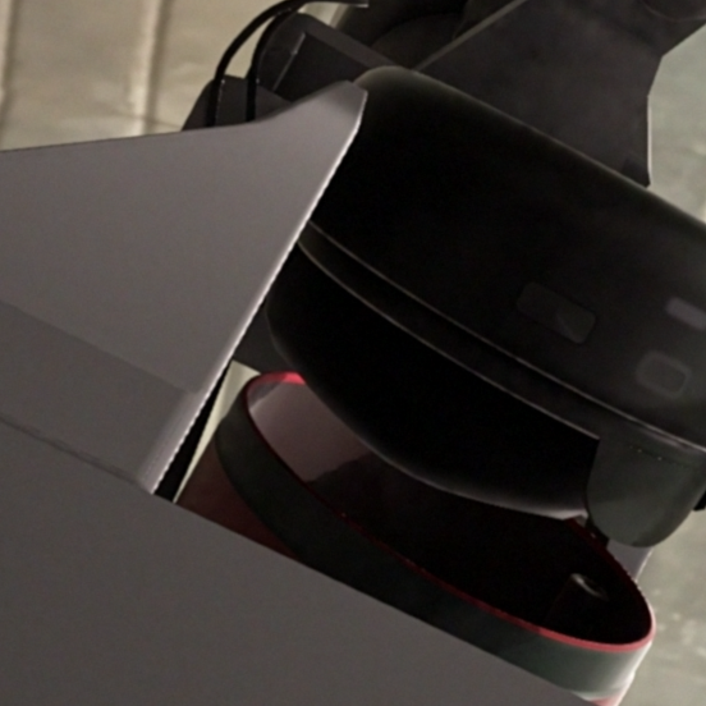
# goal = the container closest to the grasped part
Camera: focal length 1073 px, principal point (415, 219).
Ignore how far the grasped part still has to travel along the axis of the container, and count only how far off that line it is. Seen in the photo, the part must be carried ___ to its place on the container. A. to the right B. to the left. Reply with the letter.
A

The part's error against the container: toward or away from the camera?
Toward
